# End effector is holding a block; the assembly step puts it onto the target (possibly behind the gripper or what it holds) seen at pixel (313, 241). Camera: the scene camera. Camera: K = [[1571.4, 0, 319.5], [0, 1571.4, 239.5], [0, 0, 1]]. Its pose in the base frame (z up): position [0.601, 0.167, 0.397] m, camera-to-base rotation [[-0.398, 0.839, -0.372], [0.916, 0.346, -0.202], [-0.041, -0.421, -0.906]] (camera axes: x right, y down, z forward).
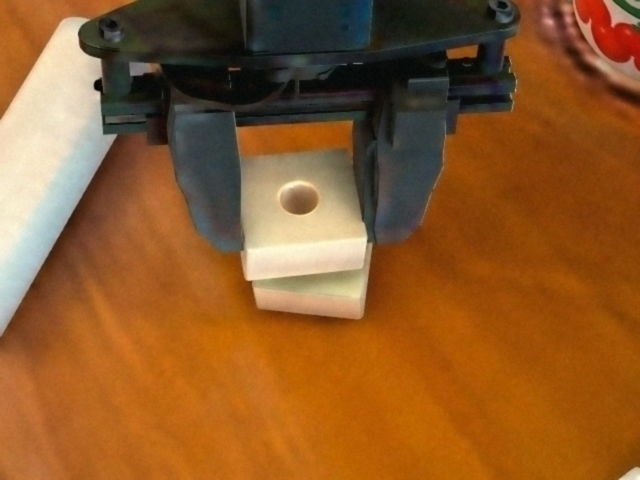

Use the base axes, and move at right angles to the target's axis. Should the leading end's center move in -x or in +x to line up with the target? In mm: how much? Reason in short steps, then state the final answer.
Move right ≈ 4.3 mm, along [-0.50, 0.87, 0.00]
Move away from the camera ≈ -1.1 mm, along [-0.87, -0.50, 0.00]
x: 4.3 × -0.5 + -1.1 × -0.87 = -1.2 mm
Answer: -x, 1.2 mm

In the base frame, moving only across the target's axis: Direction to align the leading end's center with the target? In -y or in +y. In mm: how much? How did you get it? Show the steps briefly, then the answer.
Move right ≈ 4.3 mm, along [-0.50, 0.87, 0.00]
Move away from the camera ≈ -1.1 mm, along [-0.87, -0.50, 0.00]
y: 4.3 × 0.87 + -1.1 × -0.5 = 4.3 mm
Answer: +y, 4.3 mm

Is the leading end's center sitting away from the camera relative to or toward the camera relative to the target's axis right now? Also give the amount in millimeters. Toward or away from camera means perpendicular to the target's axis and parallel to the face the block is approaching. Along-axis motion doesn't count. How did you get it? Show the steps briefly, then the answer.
Leading end at (296, 229), target at (313, 241)
Gap along the axis ≈ 6.6 mm
Pushed straight on, it lands at (297, 239)
Its miss has a component of 3.8 px away from the camera
Scale that way ≈ 3.38 px/mm
Offset = 3.8 / 3.38 = 1.1 mm
Answer: Away, 1.1 mm

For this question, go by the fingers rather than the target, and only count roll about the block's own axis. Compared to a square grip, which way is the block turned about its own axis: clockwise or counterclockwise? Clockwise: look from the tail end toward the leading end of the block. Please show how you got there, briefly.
Across its leading end, its midline runs from (237, 235) to (354, 223)
Square in the fingers, that would run from (237, 233) to (354, 225)
So it's rolled about 3° counterclockwise
Answer: Counterclockwise

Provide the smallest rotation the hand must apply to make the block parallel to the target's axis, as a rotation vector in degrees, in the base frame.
[2, 11, 0]

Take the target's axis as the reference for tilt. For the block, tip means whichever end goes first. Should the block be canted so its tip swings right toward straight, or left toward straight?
Right

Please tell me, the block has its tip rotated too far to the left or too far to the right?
Too far to the left.

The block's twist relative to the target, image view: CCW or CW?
CCW

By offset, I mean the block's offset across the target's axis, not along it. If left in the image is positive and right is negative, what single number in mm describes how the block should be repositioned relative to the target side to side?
-4.3 mm

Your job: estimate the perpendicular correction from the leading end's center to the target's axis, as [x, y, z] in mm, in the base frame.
[-1.2, 4.3, 0.0]

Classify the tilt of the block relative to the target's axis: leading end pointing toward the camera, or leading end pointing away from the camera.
Toward

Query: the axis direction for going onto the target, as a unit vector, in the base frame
[0.00, 0.00, -1.00]

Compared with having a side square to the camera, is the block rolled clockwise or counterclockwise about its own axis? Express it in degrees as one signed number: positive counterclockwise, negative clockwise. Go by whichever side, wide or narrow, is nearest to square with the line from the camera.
13
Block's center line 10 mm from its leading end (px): (297, 207)
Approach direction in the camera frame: [0.04, 0.42, 0.91]
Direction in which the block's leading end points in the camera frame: [-0.06, 0.56, 0.83]
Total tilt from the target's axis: 11°
